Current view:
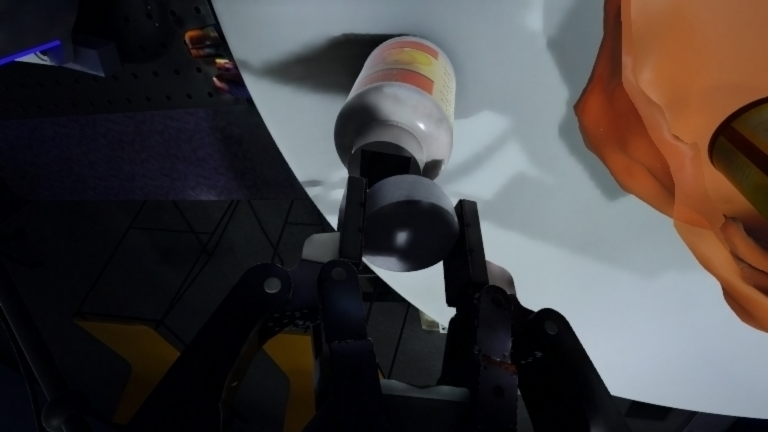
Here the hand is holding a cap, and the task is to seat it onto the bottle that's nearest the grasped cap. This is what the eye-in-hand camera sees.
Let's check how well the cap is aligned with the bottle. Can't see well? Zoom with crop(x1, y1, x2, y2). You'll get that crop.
crop(320, 70, 530, 280)
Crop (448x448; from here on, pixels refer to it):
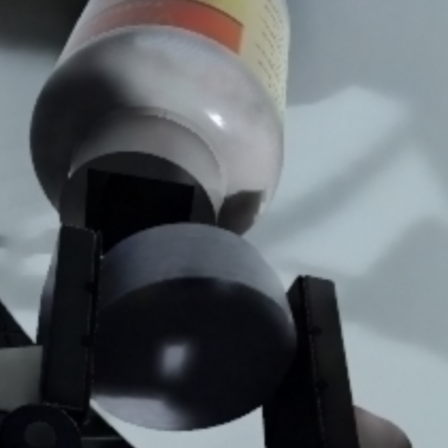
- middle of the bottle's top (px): (136, 220)
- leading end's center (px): (179, 299)
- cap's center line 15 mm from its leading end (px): (186, 355)
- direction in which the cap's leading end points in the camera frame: [-0.05, -0.67, 0.74]

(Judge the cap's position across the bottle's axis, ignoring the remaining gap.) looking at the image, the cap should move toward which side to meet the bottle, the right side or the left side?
the left side

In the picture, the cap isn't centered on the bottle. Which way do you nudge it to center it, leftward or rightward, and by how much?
Leftward, 11.5 mm

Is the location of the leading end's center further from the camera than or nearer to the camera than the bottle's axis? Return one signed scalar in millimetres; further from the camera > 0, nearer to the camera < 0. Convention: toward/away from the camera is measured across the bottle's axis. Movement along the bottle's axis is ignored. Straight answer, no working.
5.5

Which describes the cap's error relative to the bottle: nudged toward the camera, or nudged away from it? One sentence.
It's nudged away from the camera.

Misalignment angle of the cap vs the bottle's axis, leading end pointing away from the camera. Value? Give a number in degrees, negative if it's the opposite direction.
2

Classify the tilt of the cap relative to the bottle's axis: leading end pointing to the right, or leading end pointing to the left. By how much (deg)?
left, 12°
